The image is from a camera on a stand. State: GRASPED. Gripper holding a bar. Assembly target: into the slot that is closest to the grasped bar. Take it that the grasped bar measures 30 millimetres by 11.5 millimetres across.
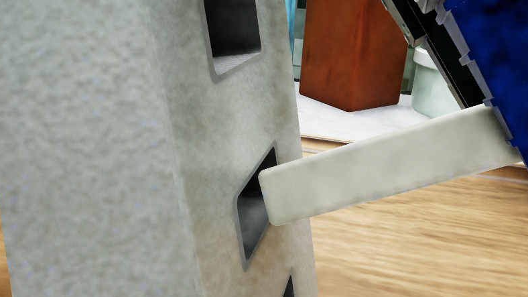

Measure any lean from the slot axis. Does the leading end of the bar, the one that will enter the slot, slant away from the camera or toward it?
away
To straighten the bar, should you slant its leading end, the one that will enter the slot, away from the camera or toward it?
toward
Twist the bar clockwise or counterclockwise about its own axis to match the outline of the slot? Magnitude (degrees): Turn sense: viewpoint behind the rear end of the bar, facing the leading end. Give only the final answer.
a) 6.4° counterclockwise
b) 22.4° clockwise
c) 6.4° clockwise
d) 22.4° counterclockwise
d
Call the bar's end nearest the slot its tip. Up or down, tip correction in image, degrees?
Up 13.9°
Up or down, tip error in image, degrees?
Down 13.9°
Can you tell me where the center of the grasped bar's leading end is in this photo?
[282, 196]
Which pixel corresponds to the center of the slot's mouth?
[262, 197]
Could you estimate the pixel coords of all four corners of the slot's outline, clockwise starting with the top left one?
[274, 144], [280, 195], [246, 264], [235, 199]
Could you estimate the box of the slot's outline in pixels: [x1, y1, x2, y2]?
[235, 144, 280, 264]
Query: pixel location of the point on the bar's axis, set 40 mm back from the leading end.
[463, 145]
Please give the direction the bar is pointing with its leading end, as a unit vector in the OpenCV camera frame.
[-0.92, 0.29, 0.27]
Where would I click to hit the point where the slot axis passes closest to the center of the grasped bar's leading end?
[282, 196]
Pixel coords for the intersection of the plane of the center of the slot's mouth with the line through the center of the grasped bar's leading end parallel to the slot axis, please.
[262, 196]
